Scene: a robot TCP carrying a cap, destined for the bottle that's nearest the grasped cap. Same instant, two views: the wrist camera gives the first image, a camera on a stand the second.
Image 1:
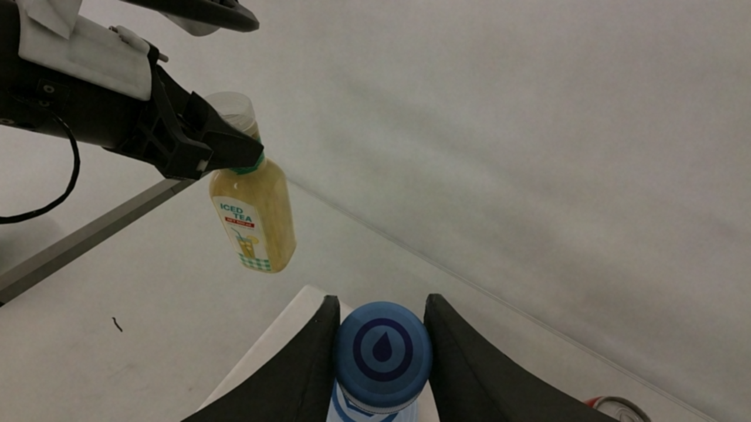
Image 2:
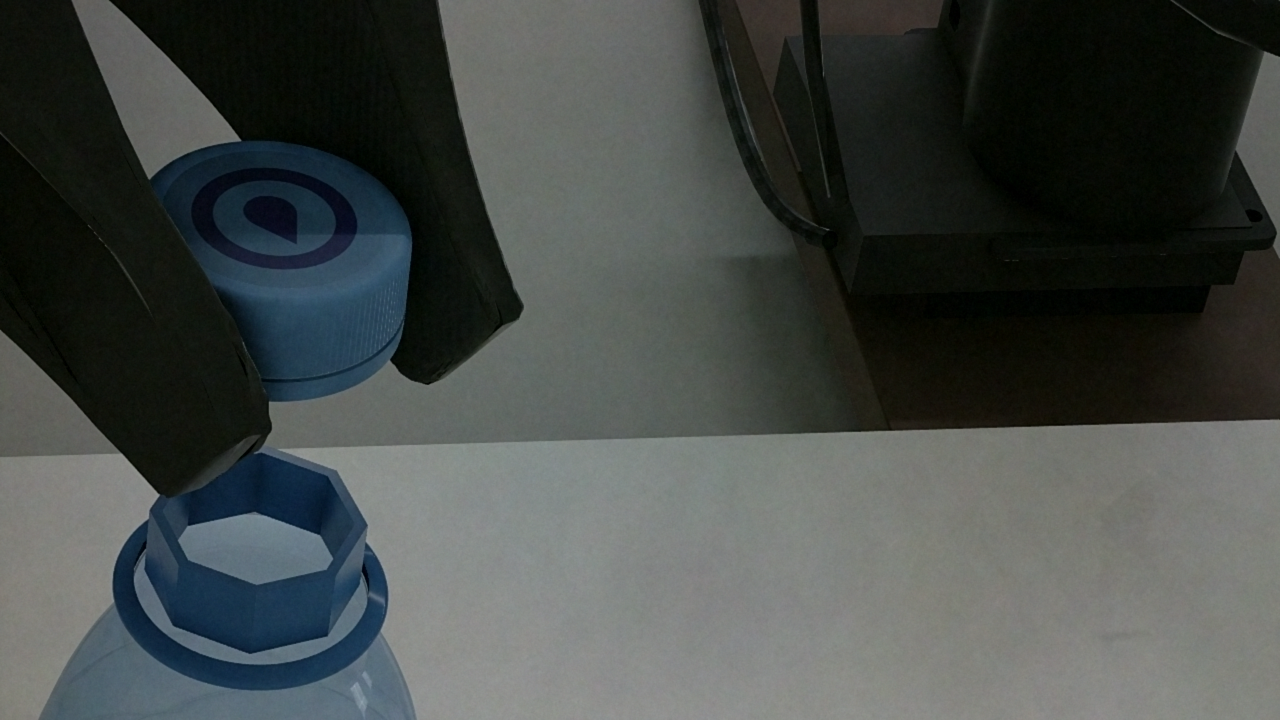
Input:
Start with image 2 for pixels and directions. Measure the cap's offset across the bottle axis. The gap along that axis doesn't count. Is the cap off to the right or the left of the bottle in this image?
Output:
The left
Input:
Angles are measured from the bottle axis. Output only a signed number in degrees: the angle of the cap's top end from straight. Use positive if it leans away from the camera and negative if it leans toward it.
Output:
2
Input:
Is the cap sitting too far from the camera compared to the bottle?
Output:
No
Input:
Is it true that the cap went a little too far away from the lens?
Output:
No
